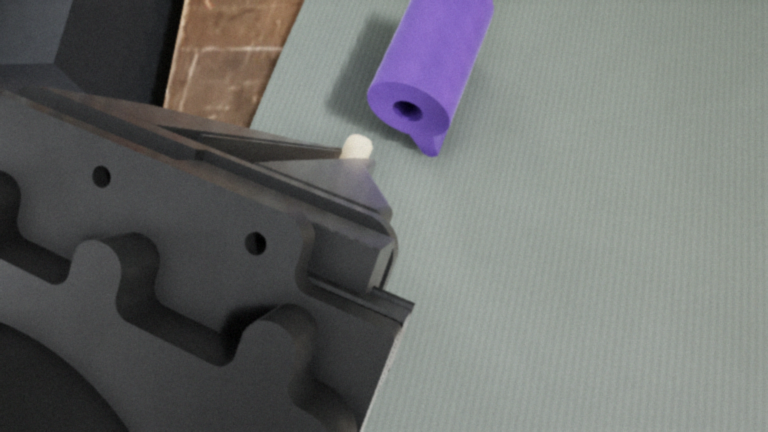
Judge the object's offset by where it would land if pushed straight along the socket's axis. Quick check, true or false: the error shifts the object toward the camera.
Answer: False
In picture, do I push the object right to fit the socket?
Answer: Yes
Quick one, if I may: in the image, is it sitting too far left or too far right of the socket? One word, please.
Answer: left
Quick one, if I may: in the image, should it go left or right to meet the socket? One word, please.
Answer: right
